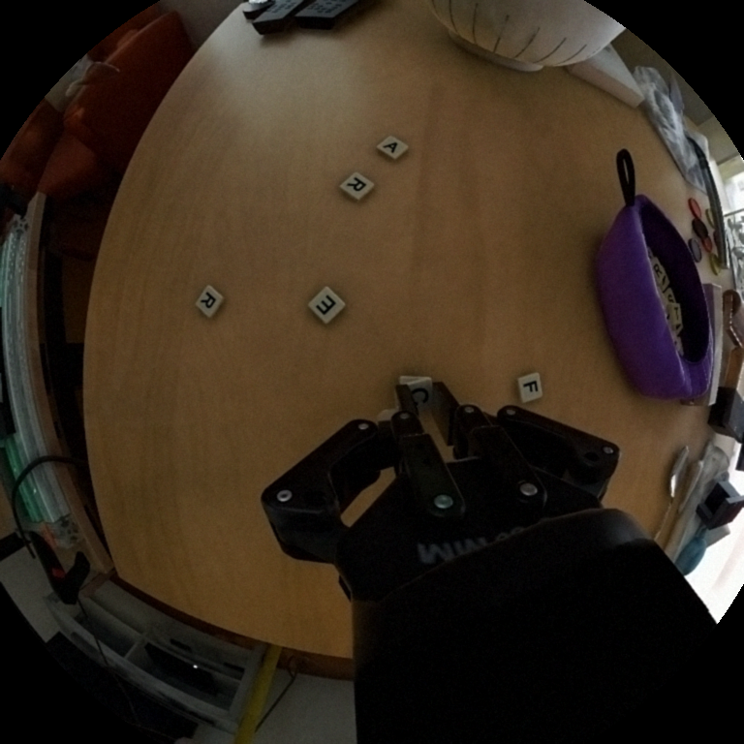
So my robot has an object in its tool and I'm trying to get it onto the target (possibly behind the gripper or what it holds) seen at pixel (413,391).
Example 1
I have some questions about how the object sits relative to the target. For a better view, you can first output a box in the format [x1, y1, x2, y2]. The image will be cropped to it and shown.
[360, 330, 460, 430]
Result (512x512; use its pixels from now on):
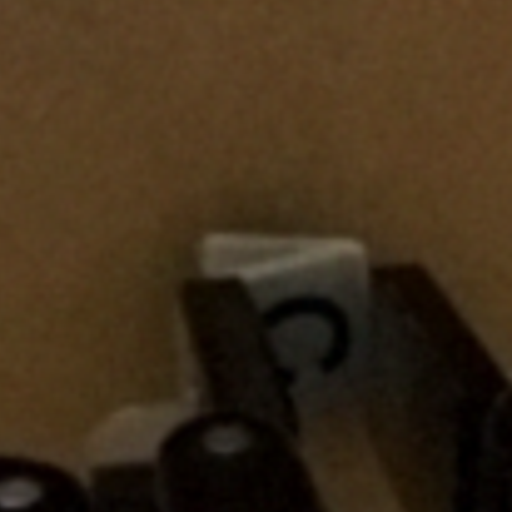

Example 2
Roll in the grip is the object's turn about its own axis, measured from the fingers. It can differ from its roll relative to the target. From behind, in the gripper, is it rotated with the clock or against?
against

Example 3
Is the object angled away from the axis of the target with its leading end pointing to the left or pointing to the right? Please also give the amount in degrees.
Can't tell exactly from this view: somewhere between 18° left and 18° right. I'd look again from closer, or from another side.

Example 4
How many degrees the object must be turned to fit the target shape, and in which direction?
17° clockwise

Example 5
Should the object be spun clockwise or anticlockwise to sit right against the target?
clockwise

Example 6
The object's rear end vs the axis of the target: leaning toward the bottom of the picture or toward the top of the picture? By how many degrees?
Can't tell exactly from this view: somewhere between 8° up and 28° down. A closer look or another angle would help.

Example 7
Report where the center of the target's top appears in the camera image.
(273, 312)

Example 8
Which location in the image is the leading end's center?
(294, 331)

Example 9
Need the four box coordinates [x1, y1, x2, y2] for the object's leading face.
[197, 234, 386, 424]

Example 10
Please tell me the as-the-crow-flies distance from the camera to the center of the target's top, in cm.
19.2 cm

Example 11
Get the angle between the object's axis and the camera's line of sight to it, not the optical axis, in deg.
22°

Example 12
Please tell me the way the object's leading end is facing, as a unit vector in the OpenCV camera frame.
[-0.04, -0.25, 0.97]

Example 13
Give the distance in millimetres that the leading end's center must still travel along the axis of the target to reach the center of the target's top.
Can't tell exactly from nearly end-on: roughly 1 to 22 mm. A side view would help.

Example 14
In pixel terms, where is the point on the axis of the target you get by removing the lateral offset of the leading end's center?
(292, 332)

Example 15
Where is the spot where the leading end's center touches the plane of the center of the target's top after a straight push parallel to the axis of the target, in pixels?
(275, 311)

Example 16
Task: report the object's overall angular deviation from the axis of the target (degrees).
11°
